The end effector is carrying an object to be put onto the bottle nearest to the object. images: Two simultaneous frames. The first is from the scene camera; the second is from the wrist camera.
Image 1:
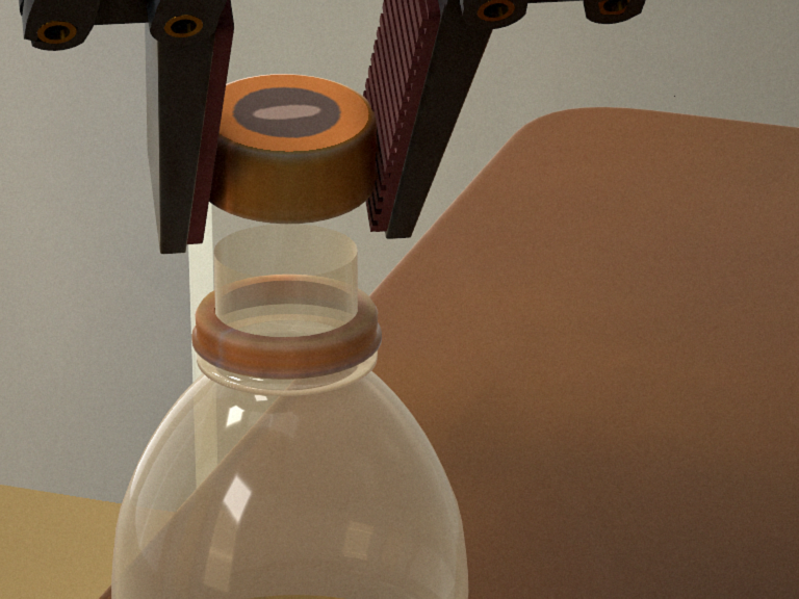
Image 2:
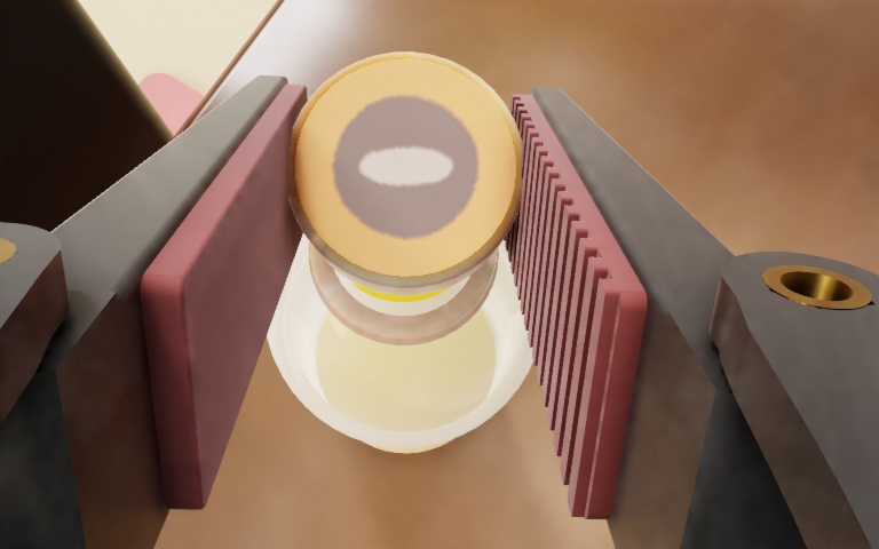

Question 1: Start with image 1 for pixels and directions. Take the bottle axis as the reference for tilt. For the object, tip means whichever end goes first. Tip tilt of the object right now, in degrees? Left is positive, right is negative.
+2°
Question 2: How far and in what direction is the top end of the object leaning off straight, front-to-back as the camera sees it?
8° toward the camera
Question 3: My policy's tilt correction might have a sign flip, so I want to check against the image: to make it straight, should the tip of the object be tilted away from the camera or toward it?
The tip should be tilted toward the camera.
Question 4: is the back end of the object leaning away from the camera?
no
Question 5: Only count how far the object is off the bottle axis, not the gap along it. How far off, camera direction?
2 mm too far from the camera.
